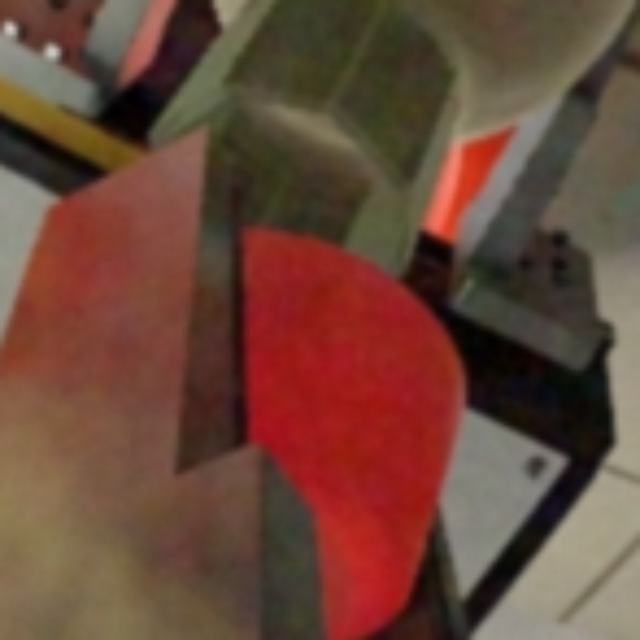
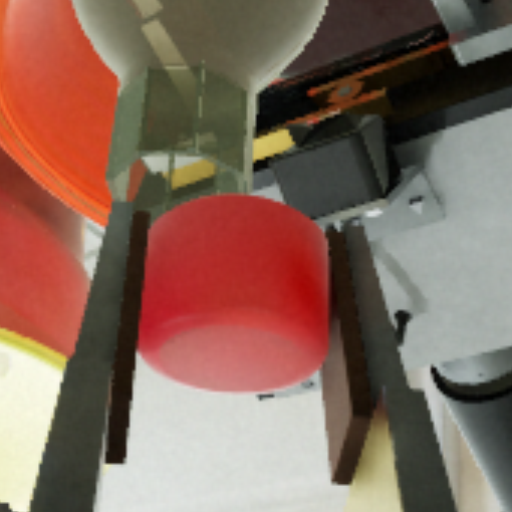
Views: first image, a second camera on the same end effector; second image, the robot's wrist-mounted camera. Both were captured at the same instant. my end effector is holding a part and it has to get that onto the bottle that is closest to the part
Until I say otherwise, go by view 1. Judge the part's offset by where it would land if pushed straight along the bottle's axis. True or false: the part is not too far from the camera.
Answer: False
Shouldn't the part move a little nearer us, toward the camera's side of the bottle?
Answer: Yes
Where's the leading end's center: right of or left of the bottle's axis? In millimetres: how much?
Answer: Right, 7 mm
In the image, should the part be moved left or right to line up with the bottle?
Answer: Left
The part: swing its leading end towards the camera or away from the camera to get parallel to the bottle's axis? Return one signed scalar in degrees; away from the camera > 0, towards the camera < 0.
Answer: 1
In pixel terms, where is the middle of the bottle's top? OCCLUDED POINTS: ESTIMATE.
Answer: [276, 204]
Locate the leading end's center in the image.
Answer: [296, 352]
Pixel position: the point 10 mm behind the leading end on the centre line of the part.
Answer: [261, 433]
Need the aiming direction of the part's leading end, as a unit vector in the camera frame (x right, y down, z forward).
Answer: [0.32, -0.51, 0.80]
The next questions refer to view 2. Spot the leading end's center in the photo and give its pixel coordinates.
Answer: [237, 240]
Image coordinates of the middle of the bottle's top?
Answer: [178, 193]
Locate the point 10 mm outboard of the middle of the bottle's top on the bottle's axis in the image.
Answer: [174, 241]
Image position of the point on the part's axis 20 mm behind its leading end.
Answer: [232, 344]
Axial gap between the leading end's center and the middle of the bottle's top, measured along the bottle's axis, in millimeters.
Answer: 8 mm
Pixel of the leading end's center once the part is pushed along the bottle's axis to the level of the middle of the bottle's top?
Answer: [239, 204]
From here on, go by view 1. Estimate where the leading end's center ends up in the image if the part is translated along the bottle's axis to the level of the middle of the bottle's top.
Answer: [320, 297]
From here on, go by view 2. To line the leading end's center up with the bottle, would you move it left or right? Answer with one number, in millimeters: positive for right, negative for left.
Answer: -11
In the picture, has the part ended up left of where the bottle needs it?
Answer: No
